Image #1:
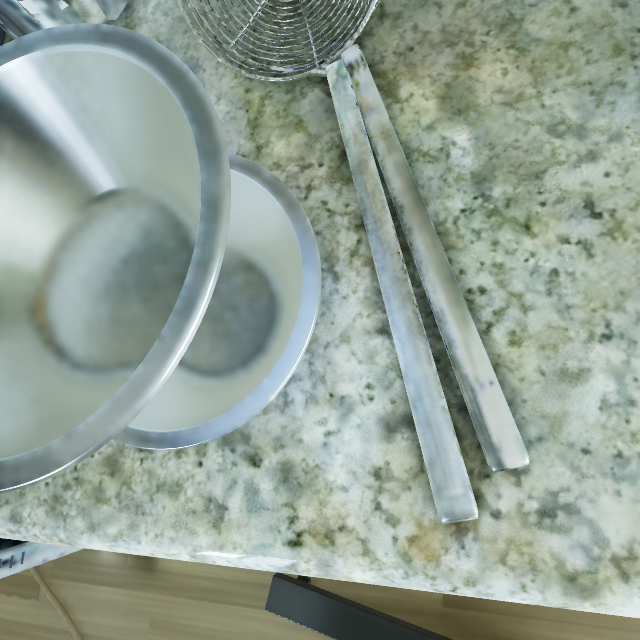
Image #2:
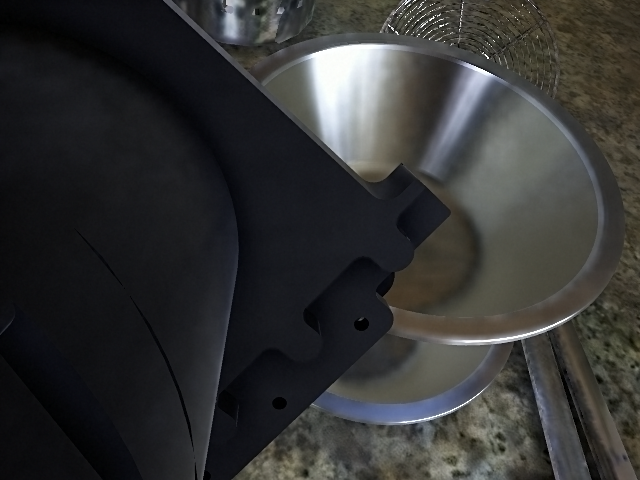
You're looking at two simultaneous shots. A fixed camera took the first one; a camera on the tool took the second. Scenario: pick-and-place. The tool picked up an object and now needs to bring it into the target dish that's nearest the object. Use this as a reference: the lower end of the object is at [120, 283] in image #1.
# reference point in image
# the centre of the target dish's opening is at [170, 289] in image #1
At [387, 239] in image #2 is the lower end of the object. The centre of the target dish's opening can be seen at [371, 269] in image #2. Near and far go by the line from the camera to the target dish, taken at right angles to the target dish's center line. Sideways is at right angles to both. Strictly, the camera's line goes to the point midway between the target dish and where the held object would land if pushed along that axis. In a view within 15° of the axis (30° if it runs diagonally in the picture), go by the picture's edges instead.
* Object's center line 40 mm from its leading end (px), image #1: [30, 244]
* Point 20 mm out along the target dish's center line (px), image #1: [143, 276]
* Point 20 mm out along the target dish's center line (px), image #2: [383, 244]
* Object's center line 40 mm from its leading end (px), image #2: [415, 170]
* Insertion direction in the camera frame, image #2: [-0.17, 0.59, 0.79]
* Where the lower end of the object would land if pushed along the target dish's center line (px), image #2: [368, 281]
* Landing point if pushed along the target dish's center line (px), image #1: [168, 303]
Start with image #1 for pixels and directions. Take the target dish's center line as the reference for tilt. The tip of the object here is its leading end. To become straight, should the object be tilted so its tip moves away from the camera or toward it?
It should be tilted so its tip moves away from the camera.
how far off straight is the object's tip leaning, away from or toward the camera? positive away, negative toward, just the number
-1.5°
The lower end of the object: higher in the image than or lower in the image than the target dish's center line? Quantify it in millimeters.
Lower, 6.1 mm
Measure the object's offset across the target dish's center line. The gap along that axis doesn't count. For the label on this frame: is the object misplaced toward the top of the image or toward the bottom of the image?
Bottom
